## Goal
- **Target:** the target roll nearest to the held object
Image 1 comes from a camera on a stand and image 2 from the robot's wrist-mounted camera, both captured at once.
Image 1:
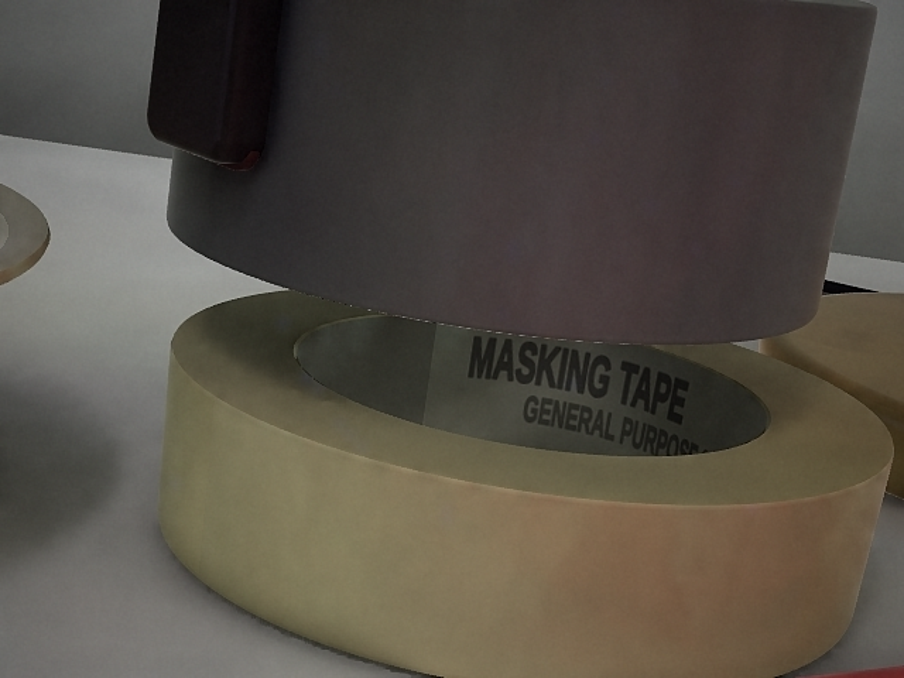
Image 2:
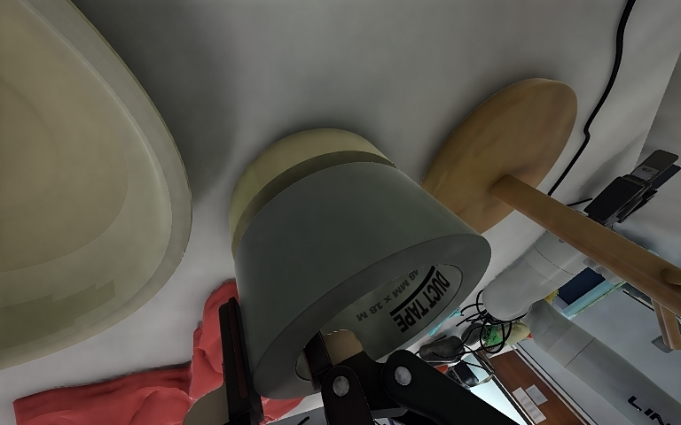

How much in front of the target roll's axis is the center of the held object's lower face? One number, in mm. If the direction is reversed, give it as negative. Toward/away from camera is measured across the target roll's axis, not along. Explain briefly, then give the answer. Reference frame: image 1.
Image 1: leading end at x=492, y=255, target roll at x=531, y=373
Image 2: leading end at x=338, y=248, target roll at x=332, y=236
Let g be the gap along the axis, d the offset away from image 1's camera, and s the offset to the right in image 1
s ≈ -8.8 mm
In image 1 it looks 17.8 mm out along the axis: 0.97 g + 0.26 d = 17.8
In image 2 it looks -0.3 mm across the axis (right is positive): 0.89 d + 0.46 s = -0.3
Solving: g = 17.2 mm, d = 4.2 mm
Final answer: -4.2
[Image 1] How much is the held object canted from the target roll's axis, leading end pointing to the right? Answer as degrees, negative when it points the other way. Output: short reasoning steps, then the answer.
Leading end at x=492, y=255
30 mm back along its center line: x=520, y=67
If it were straight, that would be at x=519, y=66
The difference has a component of 1.1 px to the right
At about 6.45 px/mm, that's 1.1 / 6.45 = 0.2 mm
Its rear end leans asin(0.2 / 30) = 0° that way
Final answer: 0
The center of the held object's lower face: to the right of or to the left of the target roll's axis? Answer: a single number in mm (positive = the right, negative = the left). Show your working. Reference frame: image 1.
Leading end at x=492, y=255, target roll at x=531, y=373
Gap along the axis ≈ 17.3 mm
Pushed straight on, it lands at x=478, y=359
Its miss has a component of 55.1 px to the left
Scale that way ≈ 6.24 px/mm
Offset = 55.1 / 6.24 = 8.8 mm
Final answer: -8.8
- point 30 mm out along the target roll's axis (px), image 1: x=559, y=188
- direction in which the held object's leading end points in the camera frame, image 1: [-0.14, 0.96, 0.25]
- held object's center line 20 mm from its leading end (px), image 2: x=355, y=277
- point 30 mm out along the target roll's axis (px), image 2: x=353, y=274
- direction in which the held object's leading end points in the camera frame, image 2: [-0.41, -0.60, 0.68]
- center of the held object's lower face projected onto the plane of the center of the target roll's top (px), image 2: x=326, y=227
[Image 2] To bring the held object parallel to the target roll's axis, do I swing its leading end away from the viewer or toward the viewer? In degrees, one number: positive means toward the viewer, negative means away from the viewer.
0
